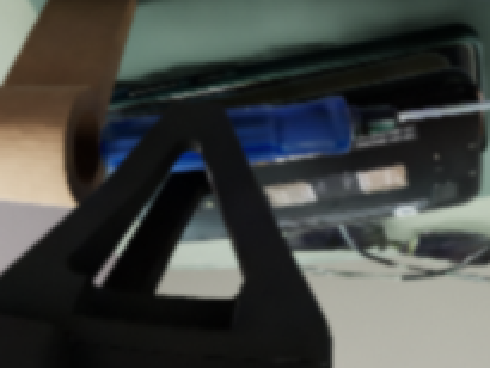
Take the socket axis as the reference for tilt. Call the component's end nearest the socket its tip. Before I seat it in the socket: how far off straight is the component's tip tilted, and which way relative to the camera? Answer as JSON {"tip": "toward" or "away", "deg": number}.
{"tip": "toward", "deg": 5}
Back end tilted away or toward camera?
away
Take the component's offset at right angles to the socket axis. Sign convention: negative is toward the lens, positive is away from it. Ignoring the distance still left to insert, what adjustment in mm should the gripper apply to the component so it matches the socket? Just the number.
-5
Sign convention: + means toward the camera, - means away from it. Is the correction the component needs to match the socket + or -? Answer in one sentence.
The correction is +.
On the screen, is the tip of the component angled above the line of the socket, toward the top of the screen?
No
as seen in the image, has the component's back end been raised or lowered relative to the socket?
it's been raised.
